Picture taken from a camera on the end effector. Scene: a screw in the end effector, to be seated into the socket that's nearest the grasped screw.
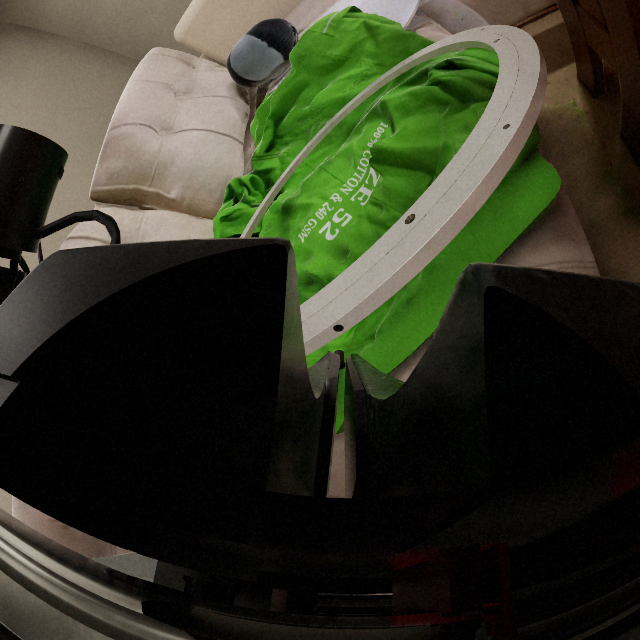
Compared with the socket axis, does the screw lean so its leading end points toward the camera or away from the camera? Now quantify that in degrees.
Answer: Can't tell exactly from this view: probably between 11° toward and 21° away. A closer look or another angle would help.
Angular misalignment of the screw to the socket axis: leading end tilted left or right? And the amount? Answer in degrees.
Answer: Unclear from this view: probably between 26° left and 7° right. I'd look again from closer, or from another side.
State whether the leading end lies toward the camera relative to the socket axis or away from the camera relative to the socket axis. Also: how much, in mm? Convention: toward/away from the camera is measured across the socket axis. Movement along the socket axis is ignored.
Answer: 6.1 mm away
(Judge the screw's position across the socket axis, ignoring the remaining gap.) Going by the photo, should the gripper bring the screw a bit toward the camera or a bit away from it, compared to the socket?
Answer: A bit toward the camera, 6.1 mm.
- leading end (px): x=339, y=352
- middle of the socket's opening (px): x=338, y=328
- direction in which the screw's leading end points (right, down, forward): [0.02, -0.75, 0.66]
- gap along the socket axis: 8.4 mm
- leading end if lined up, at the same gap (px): x=338, y=343
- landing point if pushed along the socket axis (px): x=338, y=337
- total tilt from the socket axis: 2°
